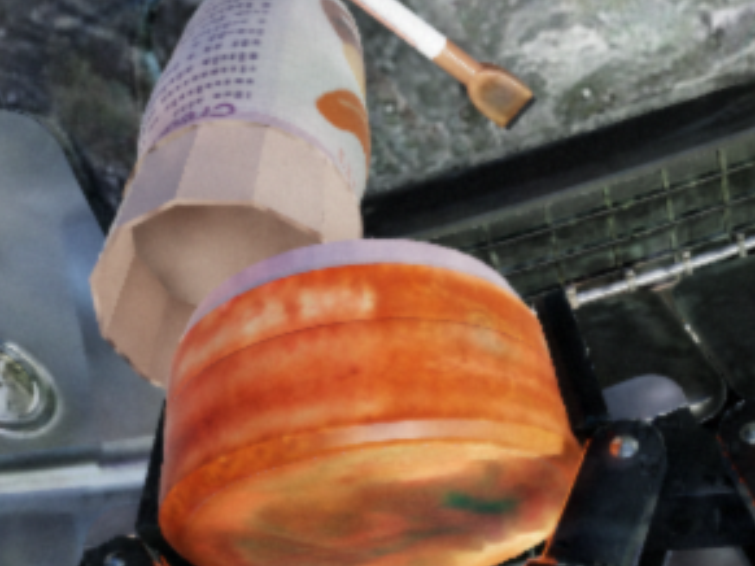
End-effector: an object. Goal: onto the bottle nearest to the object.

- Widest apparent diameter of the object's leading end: 345 px
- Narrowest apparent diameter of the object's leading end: 193 px
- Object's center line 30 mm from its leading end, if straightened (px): (357, 470)
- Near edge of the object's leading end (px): (384, 236)
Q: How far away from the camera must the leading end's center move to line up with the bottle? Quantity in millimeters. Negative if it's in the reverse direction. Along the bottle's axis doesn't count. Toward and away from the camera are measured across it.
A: 18.5
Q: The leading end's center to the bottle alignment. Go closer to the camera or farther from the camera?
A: Farther
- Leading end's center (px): (355, 351)
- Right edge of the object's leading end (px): (519, 344)
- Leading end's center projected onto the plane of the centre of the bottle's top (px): (353, 262)
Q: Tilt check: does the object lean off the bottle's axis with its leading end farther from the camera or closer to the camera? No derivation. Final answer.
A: Closer
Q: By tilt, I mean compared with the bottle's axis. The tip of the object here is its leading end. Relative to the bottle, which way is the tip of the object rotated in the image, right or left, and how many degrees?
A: Left, 7 degrees
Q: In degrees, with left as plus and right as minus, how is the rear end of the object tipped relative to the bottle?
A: -7°
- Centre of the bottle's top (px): (224, 313)
